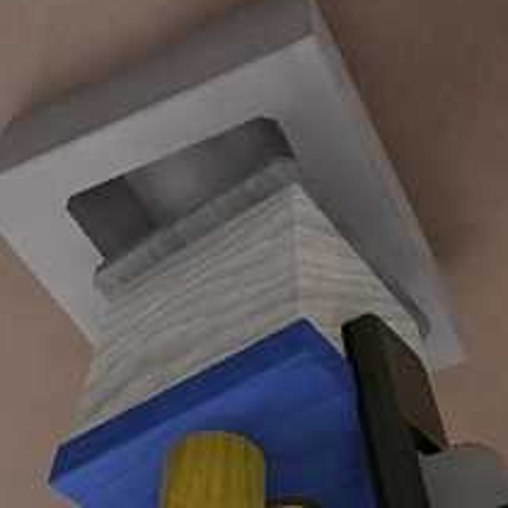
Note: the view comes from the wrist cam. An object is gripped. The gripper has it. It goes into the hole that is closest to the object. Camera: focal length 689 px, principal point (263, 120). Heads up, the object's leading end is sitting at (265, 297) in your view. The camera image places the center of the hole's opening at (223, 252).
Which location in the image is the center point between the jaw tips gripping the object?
(254, 386)

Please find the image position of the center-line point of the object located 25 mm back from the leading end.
(264, 381)

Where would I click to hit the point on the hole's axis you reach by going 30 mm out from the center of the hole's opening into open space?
(215, 338)

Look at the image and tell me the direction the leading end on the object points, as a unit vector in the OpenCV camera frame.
[0.01, -0.48, 0.87]

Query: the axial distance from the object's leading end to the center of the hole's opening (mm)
16.2

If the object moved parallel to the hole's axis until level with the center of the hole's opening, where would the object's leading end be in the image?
(265, 254)

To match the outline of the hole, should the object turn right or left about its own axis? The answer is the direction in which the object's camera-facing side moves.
right

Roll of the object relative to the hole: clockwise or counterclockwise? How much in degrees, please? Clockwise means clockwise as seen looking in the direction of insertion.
10.6° counterclockwise
